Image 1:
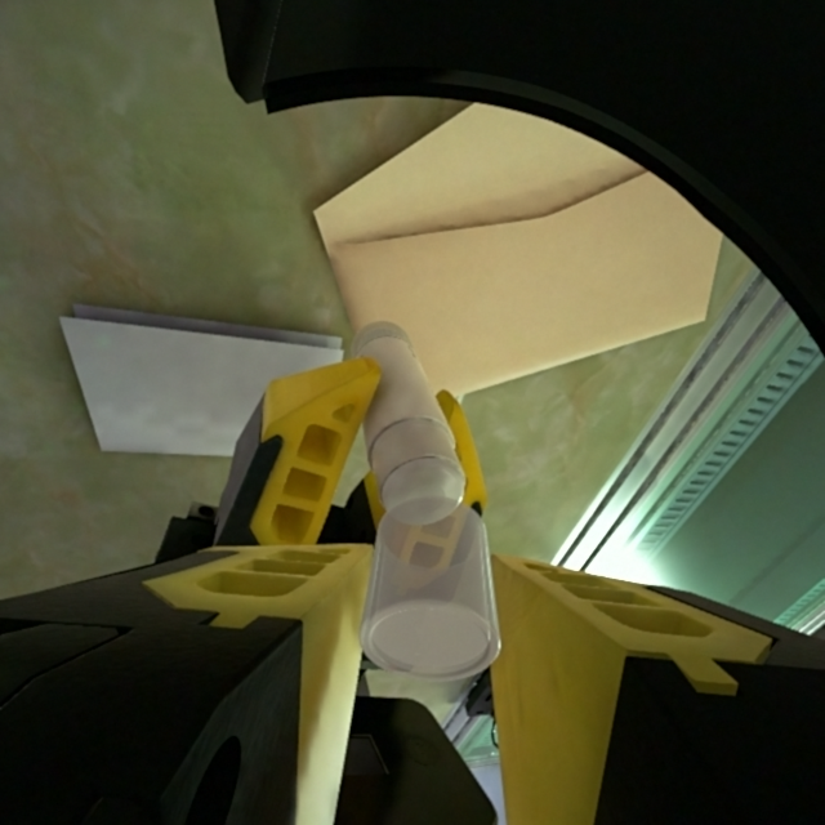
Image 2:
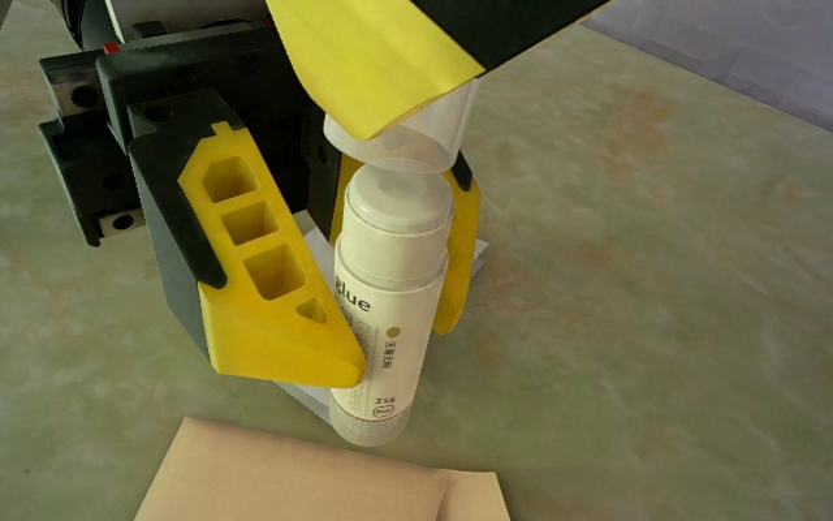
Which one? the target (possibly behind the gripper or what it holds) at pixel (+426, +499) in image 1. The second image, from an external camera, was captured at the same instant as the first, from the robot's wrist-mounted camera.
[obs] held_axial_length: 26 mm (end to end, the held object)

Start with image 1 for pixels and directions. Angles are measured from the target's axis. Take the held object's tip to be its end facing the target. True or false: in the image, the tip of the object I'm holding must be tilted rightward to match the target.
False
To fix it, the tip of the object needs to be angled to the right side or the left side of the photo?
It needs to be angled to the left side.
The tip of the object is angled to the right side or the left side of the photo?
It is angled to the right side.
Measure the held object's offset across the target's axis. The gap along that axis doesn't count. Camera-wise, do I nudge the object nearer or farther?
nearer
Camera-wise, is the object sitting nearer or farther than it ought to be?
farther
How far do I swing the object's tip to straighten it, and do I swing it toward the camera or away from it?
6°, toward the camera
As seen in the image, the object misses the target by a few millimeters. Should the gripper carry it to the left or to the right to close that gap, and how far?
To the right, 1 mm
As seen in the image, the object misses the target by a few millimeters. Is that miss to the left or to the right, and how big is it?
To the left, 1 mm
